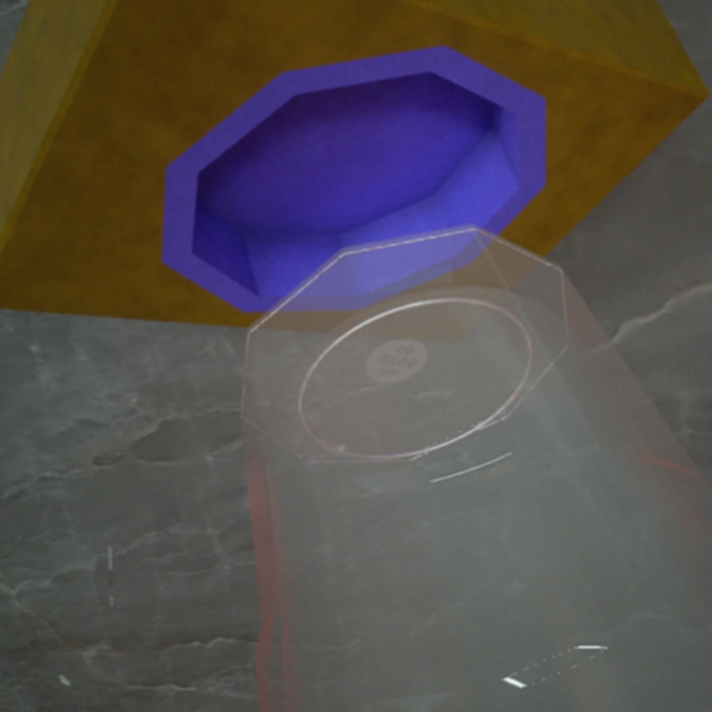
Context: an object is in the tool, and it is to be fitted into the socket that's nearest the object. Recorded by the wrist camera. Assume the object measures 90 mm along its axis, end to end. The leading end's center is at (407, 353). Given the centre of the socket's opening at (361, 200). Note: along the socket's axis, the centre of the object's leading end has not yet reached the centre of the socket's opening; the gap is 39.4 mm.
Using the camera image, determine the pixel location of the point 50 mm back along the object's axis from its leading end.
(491, 586)

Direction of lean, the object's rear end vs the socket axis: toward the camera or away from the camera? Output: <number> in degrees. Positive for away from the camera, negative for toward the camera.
-11

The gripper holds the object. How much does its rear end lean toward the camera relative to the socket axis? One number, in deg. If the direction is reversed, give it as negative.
+11

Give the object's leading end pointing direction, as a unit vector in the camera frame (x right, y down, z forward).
[-0.29, -0.73, 0.62]

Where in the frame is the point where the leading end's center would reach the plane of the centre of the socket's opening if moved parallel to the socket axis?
(353, 190)

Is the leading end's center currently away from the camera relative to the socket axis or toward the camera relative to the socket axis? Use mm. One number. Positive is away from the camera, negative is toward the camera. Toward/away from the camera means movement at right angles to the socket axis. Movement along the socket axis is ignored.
-4.2

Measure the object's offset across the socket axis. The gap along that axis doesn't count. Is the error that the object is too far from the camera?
No

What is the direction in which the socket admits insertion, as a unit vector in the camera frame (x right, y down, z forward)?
[-0.30, -0.84, 0.45]

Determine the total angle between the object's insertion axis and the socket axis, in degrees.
11°
